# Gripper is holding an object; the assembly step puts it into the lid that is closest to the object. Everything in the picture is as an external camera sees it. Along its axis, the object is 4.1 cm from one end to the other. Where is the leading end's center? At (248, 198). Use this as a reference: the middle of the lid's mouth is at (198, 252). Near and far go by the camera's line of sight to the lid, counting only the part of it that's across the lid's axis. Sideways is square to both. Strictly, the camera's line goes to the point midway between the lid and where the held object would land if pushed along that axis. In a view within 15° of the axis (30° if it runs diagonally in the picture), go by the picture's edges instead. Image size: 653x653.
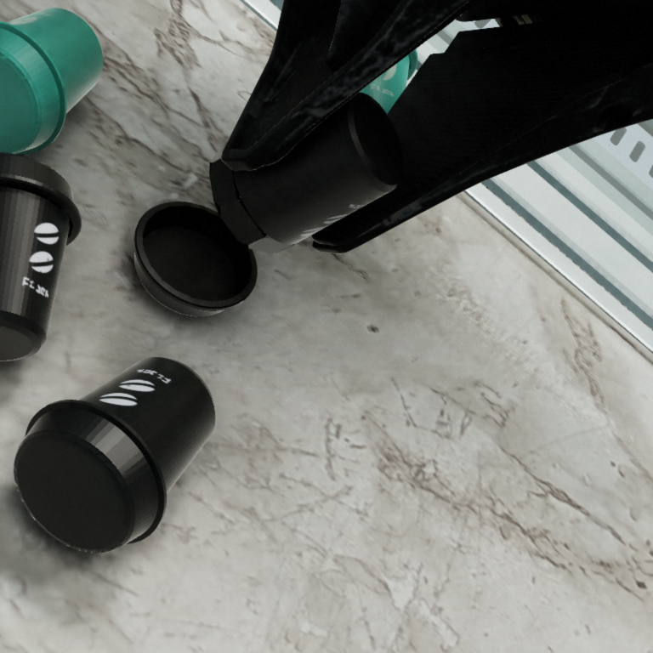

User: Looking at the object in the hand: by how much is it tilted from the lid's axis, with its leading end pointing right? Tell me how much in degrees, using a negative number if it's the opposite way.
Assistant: -25
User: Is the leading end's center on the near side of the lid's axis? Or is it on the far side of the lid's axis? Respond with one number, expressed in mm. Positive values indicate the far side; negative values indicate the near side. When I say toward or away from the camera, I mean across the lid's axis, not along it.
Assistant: 0
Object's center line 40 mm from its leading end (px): (375, 139)
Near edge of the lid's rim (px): (174, 288)
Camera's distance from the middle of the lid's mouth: 30.0 cm
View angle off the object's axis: 56 degrees
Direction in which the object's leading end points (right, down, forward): [-0.79, 0.29, 0.54]
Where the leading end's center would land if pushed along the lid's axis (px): (207, 259)
